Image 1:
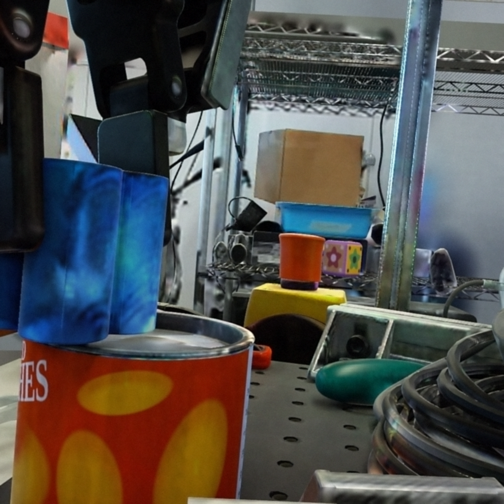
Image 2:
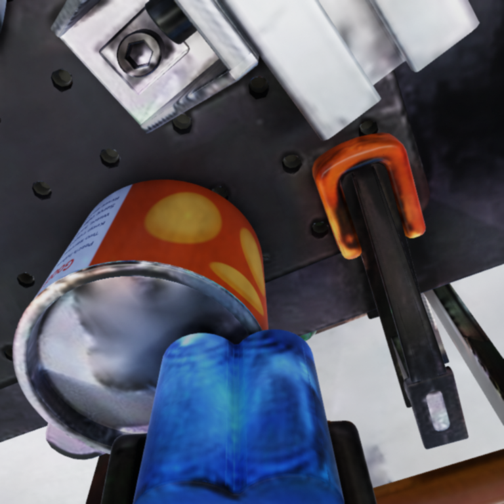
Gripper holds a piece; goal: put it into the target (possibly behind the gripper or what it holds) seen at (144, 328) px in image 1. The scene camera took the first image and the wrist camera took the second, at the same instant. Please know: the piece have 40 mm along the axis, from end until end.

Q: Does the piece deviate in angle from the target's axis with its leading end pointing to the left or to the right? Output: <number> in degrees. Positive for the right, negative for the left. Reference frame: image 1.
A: -1
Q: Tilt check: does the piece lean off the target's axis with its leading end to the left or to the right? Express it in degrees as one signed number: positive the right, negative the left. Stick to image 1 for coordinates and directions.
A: -1
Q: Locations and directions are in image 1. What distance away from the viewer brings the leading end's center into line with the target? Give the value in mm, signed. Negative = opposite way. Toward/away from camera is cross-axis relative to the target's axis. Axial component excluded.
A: 13.8
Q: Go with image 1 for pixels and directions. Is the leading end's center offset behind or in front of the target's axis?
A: In front
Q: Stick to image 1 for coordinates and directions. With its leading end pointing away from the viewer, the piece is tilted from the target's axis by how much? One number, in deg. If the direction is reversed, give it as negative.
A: 1
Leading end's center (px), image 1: [68, 324]
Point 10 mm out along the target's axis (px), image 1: [146, 293]
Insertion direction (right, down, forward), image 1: [-0.08, 1.00, 0.04]
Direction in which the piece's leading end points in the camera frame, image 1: [-0.10, 0.99, 0.05]
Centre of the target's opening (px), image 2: [144, 373]
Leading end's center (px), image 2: [239, 389]
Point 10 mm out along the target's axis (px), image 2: [137, 403]
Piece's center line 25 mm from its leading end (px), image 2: [240, 475]
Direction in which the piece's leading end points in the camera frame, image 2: [-0.03, -0.46, 0.89]
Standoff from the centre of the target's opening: 3.0 mm
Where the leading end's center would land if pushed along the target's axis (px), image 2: [239, 380]
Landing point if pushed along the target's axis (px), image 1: [67, 336]
